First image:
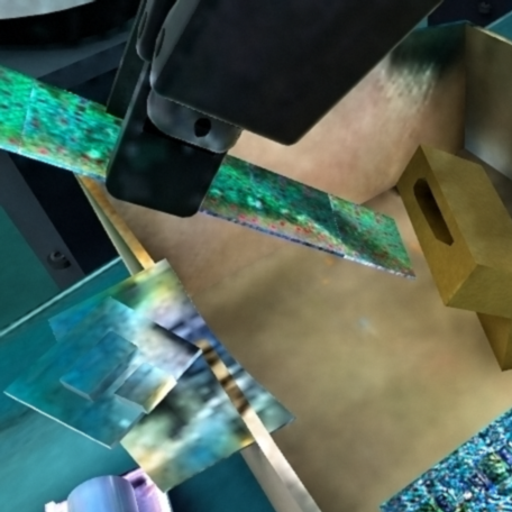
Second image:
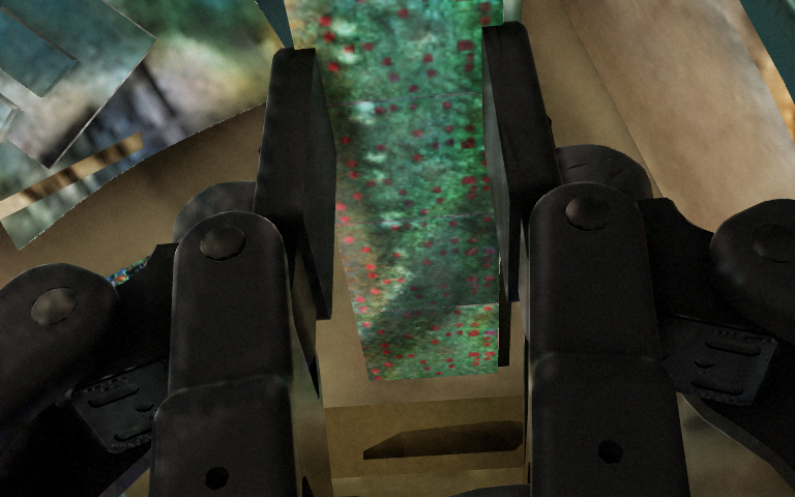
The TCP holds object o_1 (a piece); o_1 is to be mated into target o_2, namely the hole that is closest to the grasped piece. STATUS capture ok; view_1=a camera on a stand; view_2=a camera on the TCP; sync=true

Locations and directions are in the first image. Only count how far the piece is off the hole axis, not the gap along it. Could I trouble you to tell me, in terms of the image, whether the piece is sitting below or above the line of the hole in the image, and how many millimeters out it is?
Below, 14.4 mm
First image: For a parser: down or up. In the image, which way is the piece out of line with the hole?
down
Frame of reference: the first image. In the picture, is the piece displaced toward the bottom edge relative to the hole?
Yes
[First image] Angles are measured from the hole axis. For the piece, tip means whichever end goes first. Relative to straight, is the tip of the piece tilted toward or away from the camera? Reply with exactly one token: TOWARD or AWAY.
AWAY
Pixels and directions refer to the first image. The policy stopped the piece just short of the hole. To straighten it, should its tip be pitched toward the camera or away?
Its tip should be pitched toward the camera.
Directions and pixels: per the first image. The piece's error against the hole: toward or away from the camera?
Away
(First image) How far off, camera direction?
9.5 mm too far from the camera.
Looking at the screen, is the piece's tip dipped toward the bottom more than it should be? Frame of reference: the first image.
Yes
